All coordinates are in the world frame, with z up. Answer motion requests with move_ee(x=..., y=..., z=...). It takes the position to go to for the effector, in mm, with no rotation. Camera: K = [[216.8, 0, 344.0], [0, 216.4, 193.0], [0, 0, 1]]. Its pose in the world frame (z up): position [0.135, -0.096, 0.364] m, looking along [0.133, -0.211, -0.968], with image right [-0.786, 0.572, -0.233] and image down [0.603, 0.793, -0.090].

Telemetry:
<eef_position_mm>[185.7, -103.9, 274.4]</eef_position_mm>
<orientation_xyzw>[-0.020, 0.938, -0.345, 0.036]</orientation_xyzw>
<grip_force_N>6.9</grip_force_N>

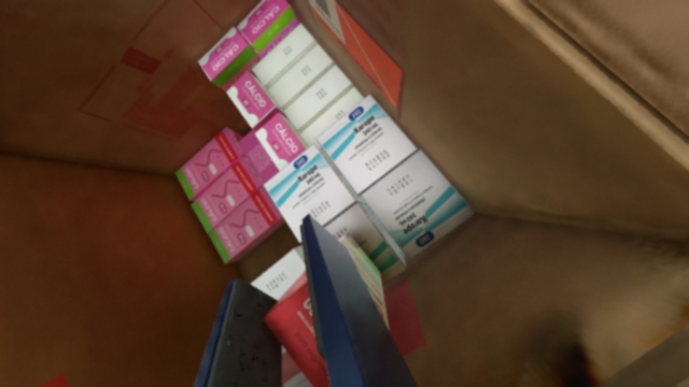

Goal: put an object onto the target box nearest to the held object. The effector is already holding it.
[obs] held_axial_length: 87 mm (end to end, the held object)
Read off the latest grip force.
6.9 N
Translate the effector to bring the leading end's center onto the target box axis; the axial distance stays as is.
move_ee(x=181.3, y=-107.5, z=274.4)
